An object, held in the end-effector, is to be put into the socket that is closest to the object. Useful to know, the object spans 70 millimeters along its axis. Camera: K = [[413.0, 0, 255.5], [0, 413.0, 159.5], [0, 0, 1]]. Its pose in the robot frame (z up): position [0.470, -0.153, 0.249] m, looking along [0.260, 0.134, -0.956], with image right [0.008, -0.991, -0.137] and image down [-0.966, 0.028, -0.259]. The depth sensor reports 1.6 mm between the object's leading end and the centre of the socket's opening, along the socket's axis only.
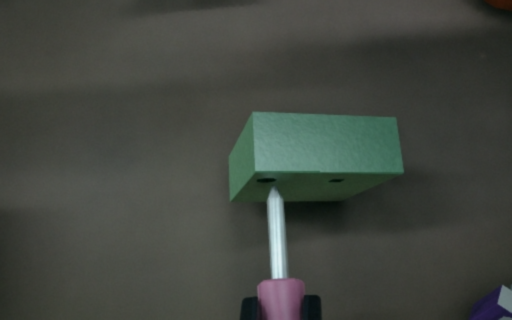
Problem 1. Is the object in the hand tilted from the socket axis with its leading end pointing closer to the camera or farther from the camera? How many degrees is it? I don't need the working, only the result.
10 degrees farther

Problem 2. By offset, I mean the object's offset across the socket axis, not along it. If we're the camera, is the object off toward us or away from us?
away from us

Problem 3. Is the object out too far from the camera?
Yes

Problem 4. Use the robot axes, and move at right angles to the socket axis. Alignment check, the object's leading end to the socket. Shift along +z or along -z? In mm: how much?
5.8 mm +z

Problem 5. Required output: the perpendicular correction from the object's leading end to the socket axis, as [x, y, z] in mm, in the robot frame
[-0.1, 2.8, 5.8]

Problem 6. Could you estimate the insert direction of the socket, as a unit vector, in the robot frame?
[1.00, 0.05, 0.00]
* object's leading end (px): [274, 186]
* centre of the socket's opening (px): [266, 180]
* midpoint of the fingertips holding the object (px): [283, 316]
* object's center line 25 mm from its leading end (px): [277, 240]
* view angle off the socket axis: 77 degrees
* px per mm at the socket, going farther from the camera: 0.5
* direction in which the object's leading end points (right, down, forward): [-0.04, -0.90, 0.42]
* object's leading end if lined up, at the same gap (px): [266, 183]
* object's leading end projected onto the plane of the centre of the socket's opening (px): [273, 182]
